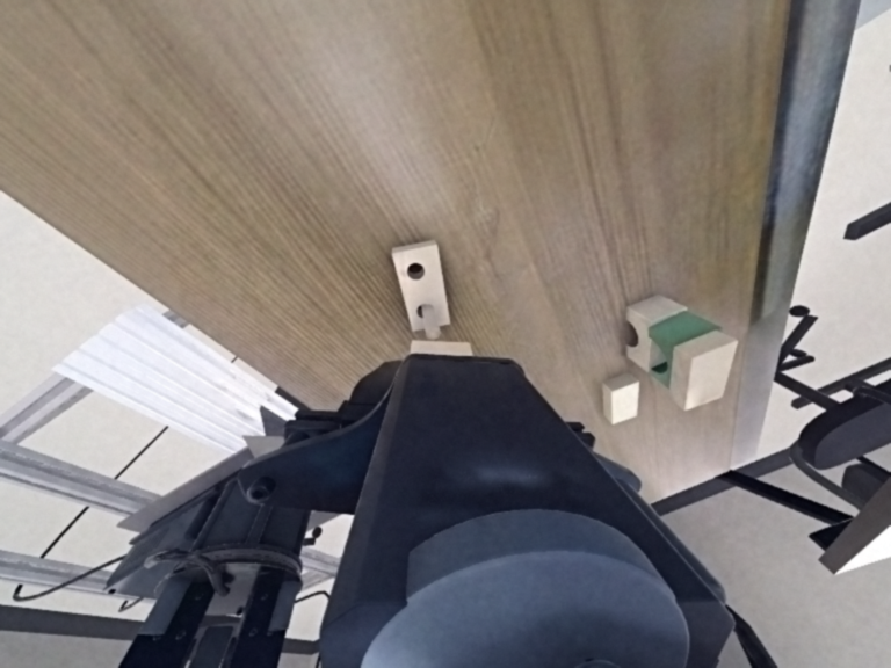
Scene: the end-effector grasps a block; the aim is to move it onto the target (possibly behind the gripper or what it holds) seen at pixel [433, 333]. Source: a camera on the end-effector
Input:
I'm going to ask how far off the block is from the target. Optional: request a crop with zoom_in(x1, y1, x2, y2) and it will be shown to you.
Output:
zoom_in(390, 300, 510, 420)
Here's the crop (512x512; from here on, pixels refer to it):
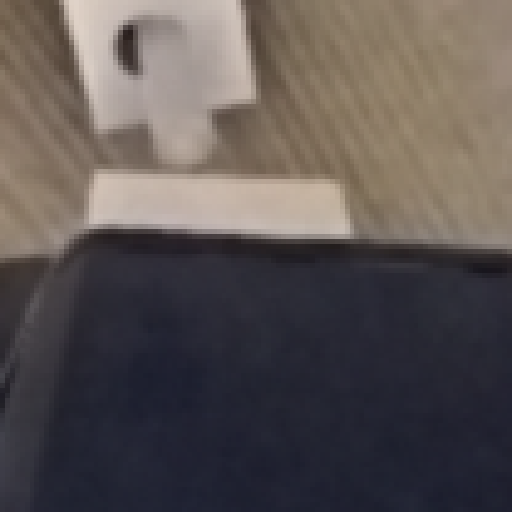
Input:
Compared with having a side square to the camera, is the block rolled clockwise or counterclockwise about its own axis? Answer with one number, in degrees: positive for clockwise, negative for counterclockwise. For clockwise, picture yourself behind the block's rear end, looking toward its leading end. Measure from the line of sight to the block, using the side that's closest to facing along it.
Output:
4.3
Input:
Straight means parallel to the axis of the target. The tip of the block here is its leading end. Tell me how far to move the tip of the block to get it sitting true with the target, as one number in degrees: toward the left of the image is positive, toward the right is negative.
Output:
5.6°
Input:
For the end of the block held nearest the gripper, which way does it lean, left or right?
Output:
left
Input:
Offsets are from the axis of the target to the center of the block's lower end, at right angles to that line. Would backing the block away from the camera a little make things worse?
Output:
Yes
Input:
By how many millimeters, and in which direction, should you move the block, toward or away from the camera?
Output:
2.6 mm toward the camera
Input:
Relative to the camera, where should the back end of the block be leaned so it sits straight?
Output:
Away from the camera
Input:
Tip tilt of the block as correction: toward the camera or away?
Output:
As correction, the tip should be tilted 4.4° toward the camera.
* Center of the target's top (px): (184, 144)
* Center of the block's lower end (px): (211, 275)
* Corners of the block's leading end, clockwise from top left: (90, 168), (343, 177), (320, 371), (90, 365)
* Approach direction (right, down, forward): [-0.15, -0.51, 0.85]
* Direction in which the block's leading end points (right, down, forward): [-0.04, -0.47, 0.88]
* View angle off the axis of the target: 31.7 degrees
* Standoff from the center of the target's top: 0.0275 m
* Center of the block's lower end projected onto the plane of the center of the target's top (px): (187, 158)
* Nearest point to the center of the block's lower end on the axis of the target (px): (208, 259)
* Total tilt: 7.2 degrees
